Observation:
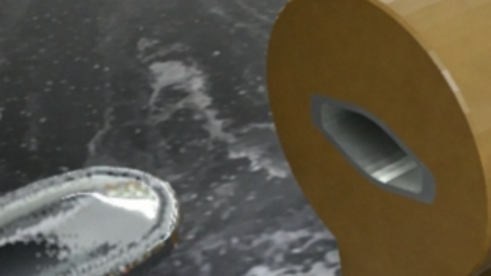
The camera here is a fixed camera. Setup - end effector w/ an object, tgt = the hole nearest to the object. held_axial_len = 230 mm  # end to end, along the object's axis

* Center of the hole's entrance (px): [370, 147]
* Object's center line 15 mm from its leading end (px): [60, 241]
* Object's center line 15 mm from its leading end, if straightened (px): [62, 241]

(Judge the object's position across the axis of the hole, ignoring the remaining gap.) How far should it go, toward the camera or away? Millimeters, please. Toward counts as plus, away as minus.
+1.0 mm

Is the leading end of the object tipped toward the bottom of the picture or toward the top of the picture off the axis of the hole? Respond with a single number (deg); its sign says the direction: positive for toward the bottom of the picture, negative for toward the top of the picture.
1

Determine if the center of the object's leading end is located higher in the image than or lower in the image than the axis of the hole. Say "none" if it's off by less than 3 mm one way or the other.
Higher

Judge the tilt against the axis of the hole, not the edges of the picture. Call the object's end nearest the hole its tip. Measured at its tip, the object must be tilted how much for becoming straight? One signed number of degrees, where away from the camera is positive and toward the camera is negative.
+2°

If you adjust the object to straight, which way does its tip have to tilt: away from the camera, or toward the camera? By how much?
Away from the camera, 2 degrees
